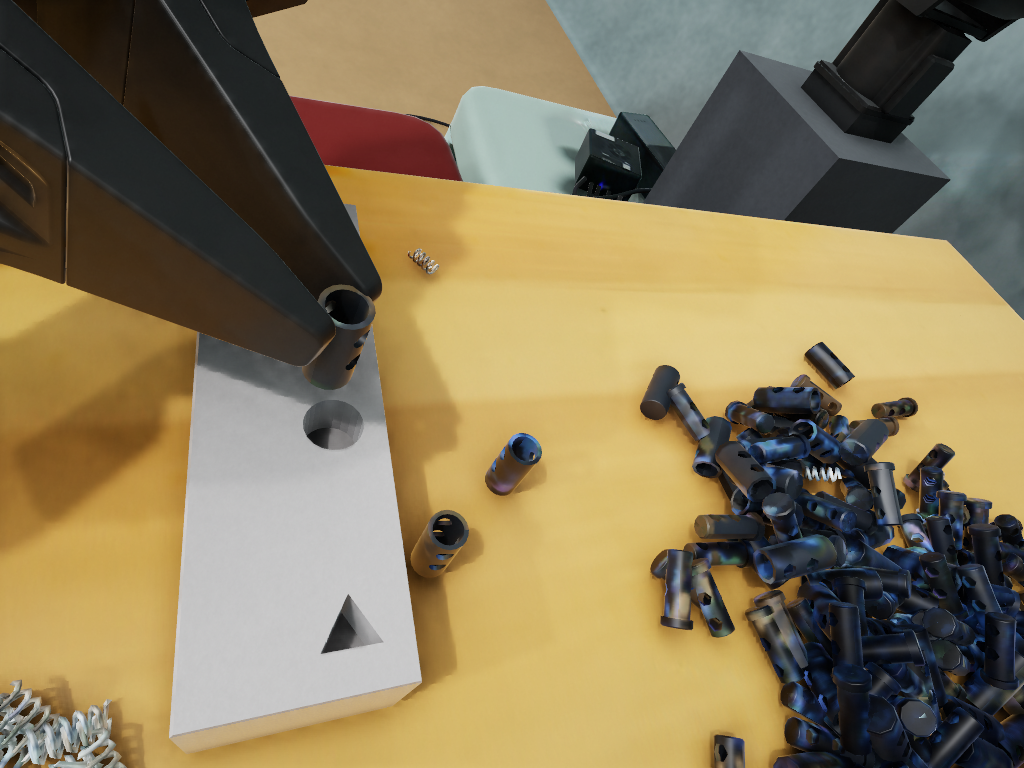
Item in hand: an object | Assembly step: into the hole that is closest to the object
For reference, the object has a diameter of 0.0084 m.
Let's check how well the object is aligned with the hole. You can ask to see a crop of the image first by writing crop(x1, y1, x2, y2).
crop(210, 240, 460, 490)
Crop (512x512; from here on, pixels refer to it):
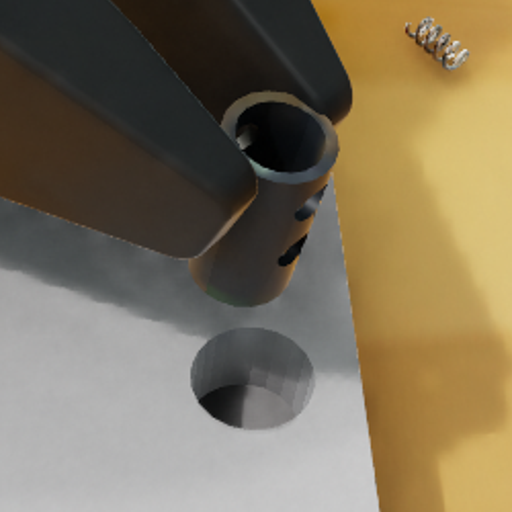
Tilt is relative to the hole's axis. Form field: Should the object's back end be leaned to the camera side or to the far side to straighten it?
The back end should be leaned 3° to the far side.
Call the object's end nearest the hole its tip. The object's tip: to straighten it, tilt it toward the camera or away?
Toward, by 3°.
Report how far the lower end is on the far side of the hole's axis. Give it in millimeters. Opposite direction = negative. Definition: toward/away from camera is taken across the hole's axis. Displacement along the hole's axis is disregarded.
1.5
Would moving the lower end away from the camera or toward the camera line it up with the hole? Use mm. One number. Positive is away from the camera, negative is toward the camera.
-1.5
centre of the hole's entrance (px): x=253, y=377
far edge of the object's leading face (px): x=247, y=226
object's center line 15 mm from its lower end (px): x=273, y=161
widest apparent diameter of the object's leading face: 104 px
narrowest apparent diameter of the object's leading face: 82 px
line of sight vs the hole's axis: 32°
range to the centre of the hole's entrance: 11.6 cm
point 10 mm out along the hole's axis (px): x=265, y=318
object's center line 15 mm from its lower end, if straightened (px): x=258, y=149
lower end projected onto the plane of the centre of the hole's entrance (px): x=224, y=359
